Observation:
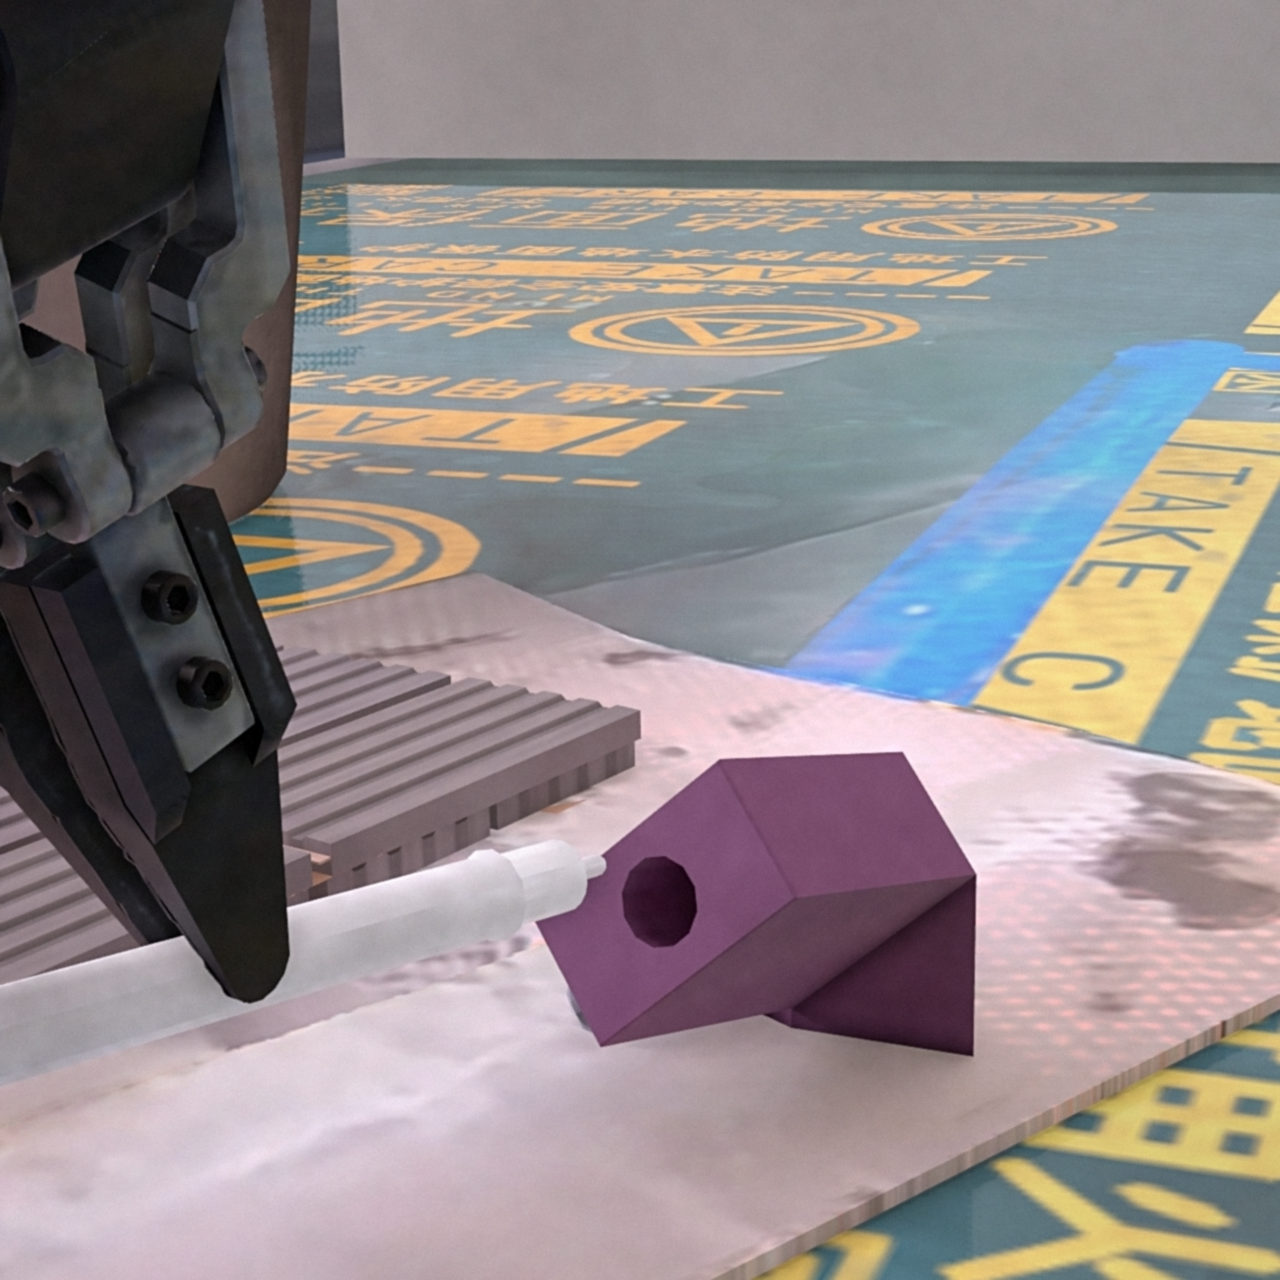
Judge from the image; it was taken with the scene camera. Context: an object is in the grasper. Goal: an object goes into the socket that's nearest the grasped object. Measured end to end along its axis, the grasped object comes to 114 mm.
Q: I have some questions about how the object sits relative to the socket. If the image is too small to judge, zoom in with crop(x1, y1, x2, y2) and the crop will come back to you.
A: crop(330, 620, 790, 1080)
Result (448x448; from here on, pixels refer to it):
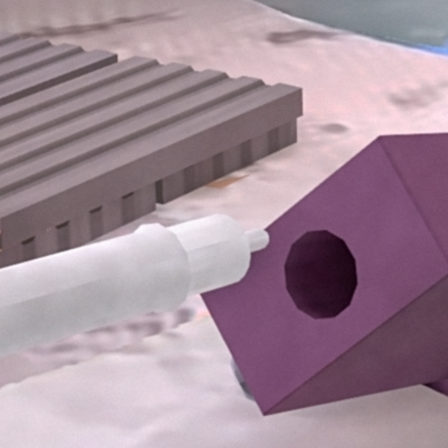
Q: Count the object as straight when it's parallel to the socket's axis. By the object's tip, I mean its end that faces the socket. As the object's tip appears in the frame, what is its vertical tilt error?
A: Tip tilted up
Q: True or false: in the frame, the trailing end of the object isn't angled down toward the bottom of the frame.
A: False
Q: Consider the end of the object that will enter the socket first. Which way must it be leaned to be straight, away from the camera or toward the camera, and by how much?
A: Away from the camera, 6°
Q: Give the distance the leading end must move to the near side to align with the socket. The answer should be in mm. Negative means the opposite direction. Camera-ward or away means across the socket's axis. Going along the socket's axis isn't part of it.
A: -2
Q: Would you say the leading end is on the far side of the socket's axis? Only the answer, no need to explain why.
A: no
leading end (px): (265, 236)
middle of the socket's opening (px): (320, 274)
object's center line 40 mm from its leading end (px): (50, 298)
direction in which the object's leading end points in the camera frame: [0.65, -0.12, 0.75]
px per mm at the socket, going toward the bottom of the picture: 7.1
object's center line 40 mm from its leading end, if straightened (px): (70, 256)
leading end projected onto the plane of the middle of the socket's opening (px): (326, 231)
